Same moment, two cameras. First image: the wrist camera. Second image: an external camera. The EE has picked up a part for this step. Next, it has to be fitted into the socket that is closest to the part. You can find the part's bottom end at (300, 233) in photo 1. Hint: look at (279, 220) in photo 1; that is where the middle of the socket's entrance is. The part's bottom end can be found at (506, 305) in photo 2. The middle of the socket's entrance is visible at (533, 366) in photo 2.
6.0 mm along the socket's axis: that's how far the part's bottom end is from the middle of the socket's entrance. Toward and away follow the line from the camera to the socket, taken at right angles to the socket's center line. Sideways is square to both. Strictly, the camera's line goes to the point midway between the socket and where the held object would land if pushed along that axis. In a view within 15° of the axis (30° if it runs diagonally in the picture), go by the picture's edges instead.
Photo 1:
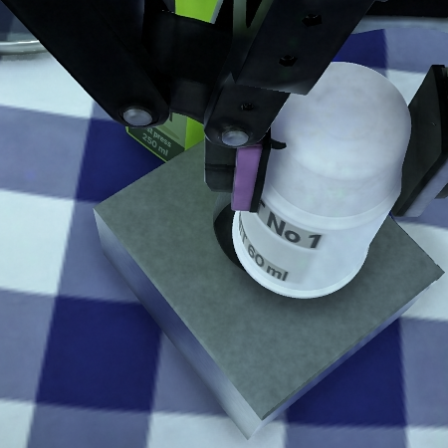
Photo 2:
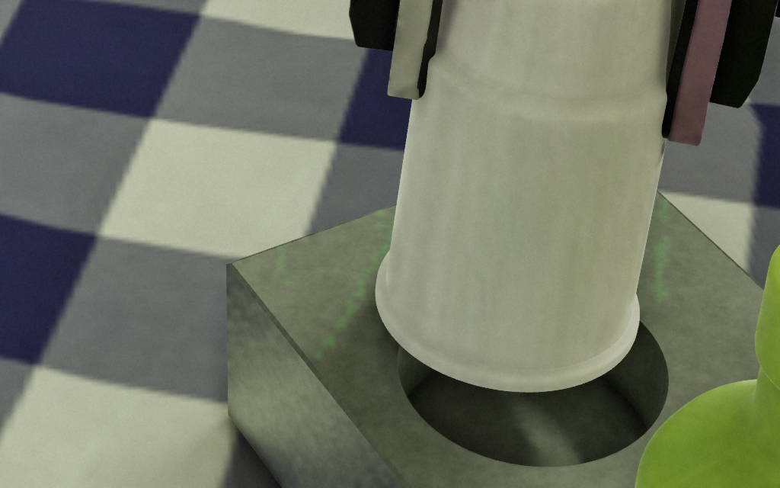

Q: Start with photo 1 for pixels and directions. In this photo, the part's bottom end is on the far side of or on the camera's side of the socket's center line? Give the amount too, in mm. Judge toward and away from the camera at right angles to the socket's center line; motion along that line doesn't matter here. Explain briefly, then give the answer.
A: Photo 1: bottom at (300, 233), socket at (279, 220)
Photo 2: bottom at (506, 305), socket at (533, 366)
Let g be the gap along the axis, d the offset away from photo 1's camera, and s the offset to the right in photo 1
s ≈ 7.9 mm
In photo 1 it looks -1.8 mm out along the axis: 0.49 g + 0.87 d - 0.03 s = -1.8
In photo 2 it looks 9.5 mm out along the axis: 0.72 g - 0.65 d + 0.23 s = 9.5
Solving: g = 6.0 mm, d = -5.2 mm
Final answer: 5.2 mm to the camera's side

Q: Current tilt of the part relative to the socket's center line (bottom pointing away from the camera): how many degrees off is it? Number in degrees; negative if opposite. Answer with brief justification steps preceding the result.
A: If it were straight, the part would be seen about 29° from end-on
It's seen about 24° from end-on
Its tail end leans 29 - 24 = 5° towards the camera, so its bottom points away from the camera
Final answer: 5

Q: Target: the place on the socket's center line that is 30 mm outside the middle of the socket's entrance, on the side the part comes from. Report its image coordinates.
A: (295, 173)

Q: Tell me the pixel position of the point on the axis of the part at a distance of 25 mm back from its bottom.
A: (312, 200)

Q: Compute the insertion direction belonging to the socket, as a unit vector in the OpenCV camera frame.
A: [-0.06, 0.41, 0.91]

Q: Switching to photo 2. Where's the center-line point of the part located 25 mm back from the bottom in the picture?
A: (527, 183)

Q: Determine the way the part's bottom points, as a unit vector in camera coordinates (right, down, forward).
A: [-0.10, 0.79, 0.60]

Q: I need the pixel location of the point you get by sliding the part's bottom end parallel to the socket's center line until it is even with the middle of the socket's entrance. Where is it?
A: (503, 331)

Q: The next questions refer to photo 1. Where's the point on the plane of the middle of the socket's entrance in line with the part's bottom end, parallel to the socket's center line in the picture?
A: (296, 241)

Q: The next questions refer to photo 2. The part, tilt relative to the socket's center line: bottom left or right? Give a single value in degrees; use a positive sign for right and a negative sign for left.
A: -2

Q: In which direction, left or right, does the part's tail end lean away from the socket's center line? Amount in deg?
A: 2° right
